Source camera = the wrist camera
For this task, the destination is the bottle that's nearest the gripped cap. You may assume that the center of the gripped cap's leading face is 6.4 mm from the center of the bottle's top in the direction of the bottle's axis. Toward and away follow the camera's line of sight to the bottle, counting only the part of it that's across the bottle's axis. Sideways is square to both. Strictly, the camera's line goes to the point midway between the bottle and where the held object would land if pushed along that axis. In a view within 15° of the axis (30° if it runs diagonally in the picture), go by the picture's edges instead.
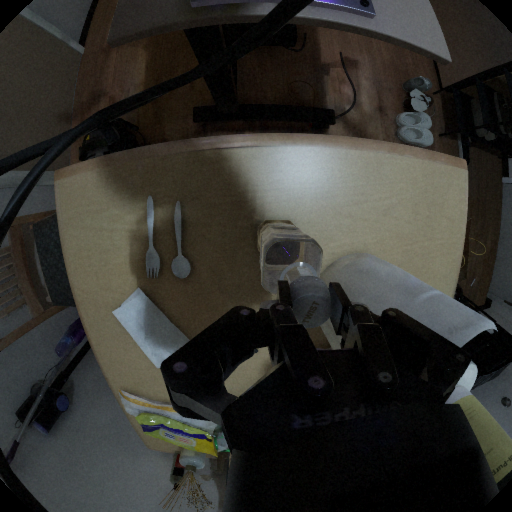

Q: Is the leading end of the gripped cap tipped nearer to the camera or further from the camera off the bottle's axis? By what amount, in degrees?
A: 6.4 deg nearer
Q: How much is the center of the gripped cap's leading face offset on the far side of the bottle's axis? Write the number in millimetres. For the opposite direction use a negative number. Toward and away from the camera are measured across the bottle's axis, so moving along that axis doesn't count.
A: 1.3
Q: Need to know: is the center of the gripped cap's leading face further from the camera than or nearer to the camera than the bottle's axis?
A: further
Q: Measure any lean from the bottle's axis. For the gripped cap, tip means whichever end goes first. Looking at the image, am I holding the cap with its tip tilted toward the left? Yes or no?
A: No
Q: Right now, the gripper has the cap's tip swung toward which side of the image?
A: Right
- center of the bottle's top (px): (303, 290)
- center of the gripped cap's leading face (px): (307, 294)
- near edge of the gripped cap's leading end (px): (298, 277)
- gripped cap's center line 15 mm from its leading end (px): (309, 306)
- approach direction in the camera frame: [-0.01, -0.26, 0.97]
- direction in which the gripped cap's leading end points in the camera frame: [0.07, -0.42, 0.91]
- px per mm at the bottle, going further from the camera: 1.2
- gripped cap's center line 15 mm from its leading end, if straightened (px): (311, 303)
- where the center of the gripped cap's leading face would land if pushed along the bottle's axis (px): (305, 291)
